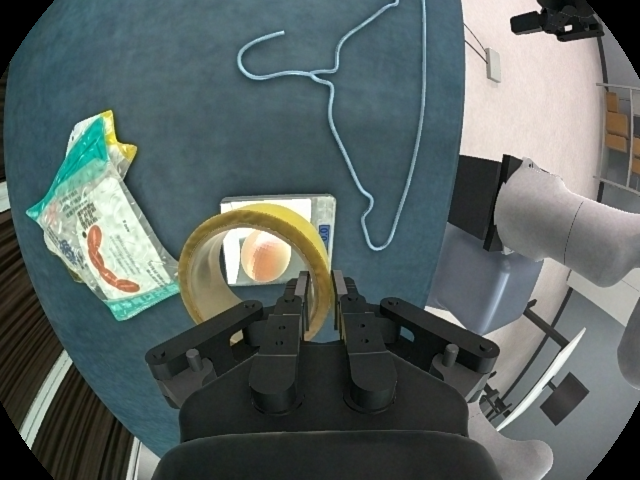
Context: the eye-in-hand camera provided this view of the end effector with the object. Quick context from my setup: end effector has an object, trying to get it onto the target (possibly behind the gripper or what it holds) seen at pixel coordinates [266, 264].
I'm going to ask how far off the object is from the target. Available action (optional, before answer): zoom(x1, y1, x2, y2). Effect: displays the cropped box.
zoom(160, 160, 360, 360)
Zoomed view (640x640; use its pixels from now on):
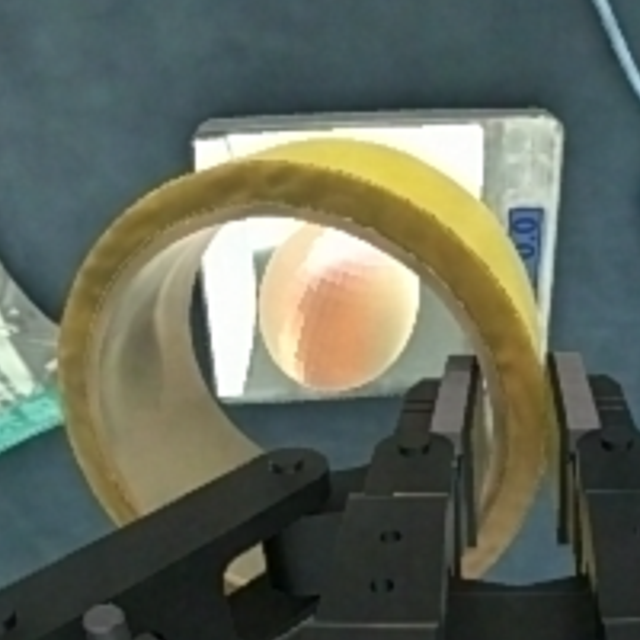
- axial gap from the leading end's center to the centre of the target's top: 23 mm
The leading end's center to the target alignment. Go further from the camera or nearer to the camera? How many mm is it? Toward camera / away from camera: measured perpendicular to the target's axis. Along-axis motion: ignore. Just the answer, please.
11 mm further
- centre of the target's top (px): (340, 335)
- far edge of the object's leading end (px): (341, 509)
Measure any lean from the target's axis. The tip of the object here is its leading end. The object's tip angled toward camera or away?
away
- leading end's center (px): (337, 338)
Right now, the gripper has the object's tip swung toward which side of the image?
Right
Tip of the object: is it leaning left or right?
Right.
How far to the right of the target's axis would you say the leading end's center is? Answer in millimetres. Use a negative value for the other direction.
-1
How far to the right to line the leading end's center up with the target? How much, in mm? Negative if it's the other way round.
1
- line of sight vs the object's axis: 22.9 degrees
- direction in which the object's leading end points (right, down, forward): [0.00, -0.23, 0.97]
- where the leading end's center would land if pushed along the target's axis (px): (336, 299)
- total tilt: 15.3 degrees
